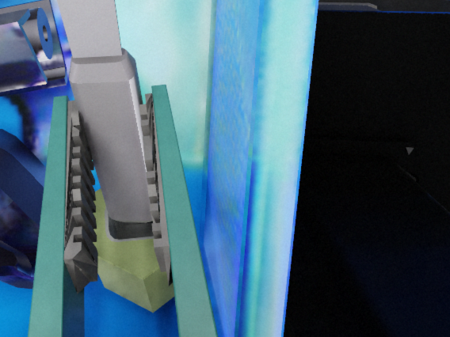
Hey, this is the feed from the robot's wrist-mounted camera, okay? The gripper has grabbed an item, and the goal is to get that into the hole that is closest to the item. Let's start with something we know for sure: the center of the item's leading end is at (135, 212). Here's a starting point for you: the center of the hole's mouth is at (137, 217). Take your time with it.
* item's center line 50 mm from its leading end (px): (114, 120)
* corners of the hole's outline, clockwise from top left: (107, 201), (164, 195), (170, 234), (109, 240)
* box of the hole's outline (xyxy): [107, 195, 170, 240]
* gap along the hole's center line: 3.8 mm
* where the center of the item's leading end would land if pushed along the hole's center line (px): (136, 216)

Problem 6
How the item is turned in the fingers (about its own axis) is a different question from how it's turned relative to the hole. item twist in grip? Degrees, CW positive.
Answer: +6°

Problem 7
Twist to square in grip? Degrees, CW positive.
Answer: -6°

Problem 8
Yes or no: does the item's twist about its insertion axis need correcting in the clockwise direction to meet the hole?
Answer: No

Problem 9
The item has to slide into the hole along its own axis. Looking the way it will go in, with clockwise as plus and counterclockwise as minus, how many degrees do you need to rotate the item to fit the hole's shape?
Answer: -7°

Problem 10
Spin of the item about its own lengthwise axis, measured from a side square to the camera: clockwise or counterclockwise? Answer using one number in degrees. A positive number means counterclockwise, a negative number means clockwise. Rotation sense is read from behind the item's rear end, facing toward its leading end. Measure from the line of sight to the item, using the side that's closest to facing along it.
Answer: -15

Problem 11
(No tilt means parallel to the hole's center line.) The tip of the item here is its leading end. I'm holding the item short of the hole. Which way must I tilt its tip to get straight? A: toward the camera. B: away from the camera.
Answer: B
